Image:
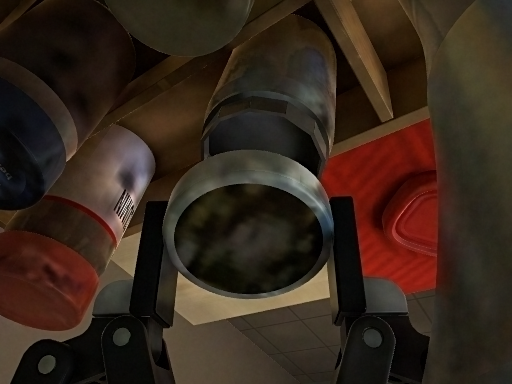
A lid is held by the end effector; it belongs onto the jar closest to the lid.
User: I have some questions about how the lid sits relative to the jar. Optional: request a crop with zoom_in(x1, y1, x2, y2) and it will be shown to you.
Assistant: zoom_in(140, 40, 450, 350)
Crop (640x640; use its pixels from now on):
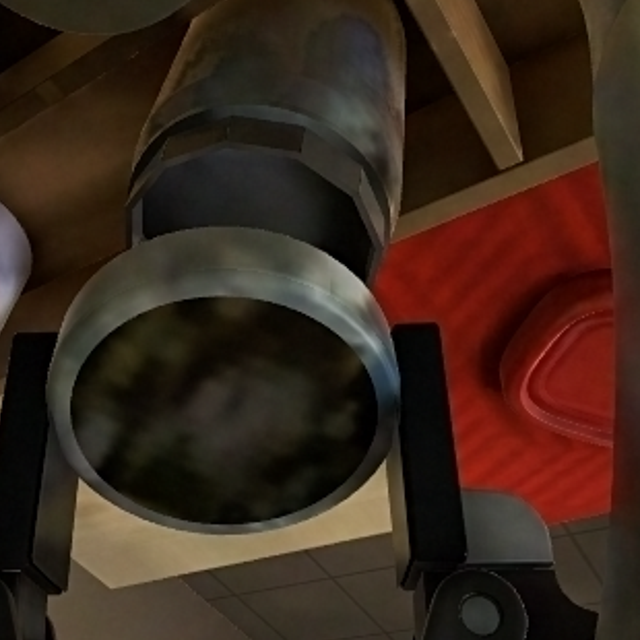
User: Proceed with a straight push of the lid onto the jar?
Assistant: Not yet. Swing the lid's tail end 7° to the left and 9° further from the camera, pivoting on its leading end. Then guide it straight on.
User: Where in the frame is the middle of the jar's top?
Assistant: (250, 253)
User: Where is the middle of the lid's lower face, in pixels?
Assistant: (226, 370)
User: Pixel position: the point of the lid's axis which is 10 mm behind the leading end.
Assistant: (225, 413)
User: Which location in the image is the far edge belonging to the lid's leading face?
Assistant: (204, 484)
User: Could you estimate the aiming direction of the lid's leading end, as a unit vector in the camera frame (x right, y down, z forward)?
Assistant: [0.00, -0.60, 0.80]
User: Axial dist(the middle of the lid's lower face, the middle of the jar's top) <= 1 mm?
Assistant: No
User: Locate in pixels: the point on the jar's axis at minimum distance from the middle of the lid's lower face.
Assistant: (225, 369)
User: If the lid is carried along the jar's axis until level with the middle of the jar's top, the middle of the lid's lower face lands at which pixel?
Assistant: (251, 254)
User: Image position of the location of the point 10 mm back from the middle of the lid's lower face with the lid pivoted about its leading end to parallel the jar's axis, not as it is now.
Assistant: (215, 418)
